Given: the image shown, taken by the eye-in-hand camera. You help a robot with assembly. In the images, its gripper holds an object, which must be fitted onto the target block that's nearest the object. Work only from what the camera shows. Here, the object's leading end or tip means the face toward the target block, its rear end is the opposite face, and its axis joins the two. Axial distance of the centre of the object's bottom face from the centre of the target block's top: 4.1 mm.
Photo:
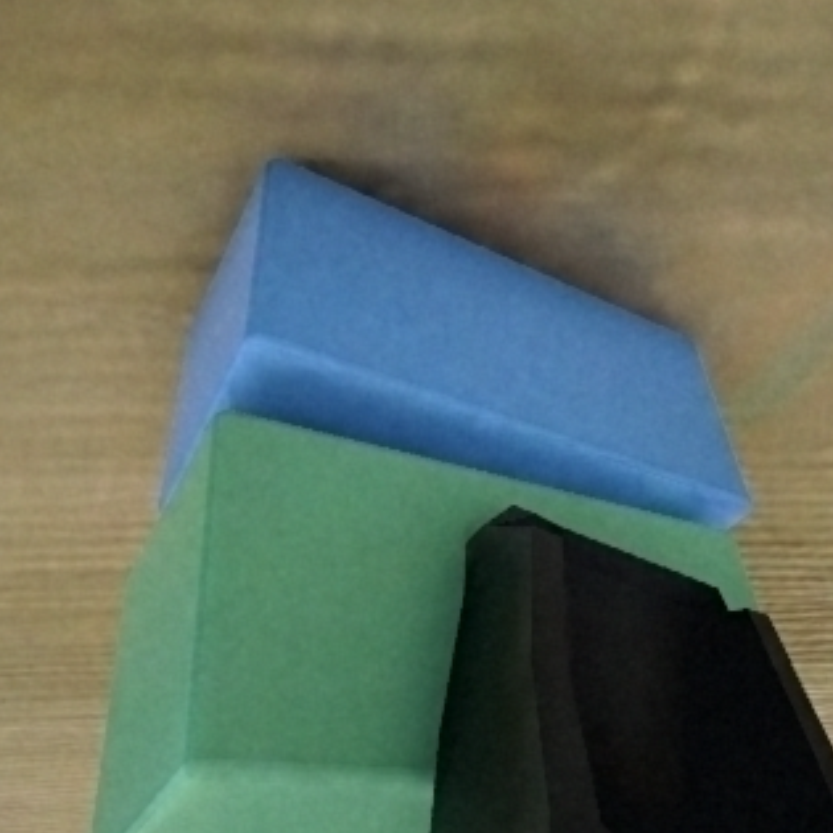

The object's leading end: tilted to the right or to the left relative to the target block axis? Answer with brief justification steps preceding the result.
Leading end at (445, 552)
10 mm back along its center line: (455, 639)
If it were straight, that would be at (452, 637)
The difference has a component of 2.8 px to the right
At about 10.14 px/mm, that's 2.8 / 10.14 = 0.3 mm
Its rear end leans asin(0.3 / 10) = 2° that way, so its leading end points to the left
Answer: left

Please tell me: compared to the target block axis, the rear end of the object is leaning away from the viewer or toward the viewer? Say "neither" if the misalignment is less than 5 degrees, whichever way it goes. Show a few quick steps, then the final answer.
Leading end at (445, 552)
10 mm back along its center line: (455, 639)
If it were straight, that would be at (452, 637)
The difference has a component of 2.1 px away from the viewer
At about 4.79 px/mm, that's 2.1 / 4.79 = 0.4 mm
Its rear end leans asin(0.4 / 10) = 2° that way, so its leading end points toward the viewer
Answer: neither

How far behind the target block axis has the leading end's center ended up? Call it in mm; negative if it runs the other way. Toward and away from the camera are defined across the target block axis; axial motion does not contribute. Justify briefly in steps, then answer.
Leading end at (445, 552), target block at (471, 516)
Gap along the axis ≈ 4.1 mm
Pushed straight on, it lands at (443, 520)
Its miss has a component of 1.5 px away from the viewer
Scale that way ≈ 5.3 px/mm
Offset = 1.5 / 5.3 = 0.3 mm
Answer: 0.3

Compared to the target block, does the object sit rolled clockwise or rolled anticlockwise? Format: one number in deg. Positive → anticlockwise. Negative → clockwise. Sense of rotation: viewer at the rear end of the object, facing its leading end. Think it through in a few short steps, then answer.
Across its leading end, its midline runs from (165, 499) to (653, 590)
Matched to the target block, that would run from (167, 496) to (650, 592)
So it's rolled about 1° anticlockwise
Answer: 1

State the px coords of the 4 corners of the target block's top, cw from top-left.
(247, 337), (761, 509), (608, 626), (147, 524)

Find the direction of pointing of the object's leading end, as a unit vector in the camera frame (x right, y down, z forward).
[-0.14, -0.78, 0.60]

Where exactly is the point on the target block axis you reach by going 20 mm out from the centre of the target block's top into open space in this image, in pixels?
(489, 689)

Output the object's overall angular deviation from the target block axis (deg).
3
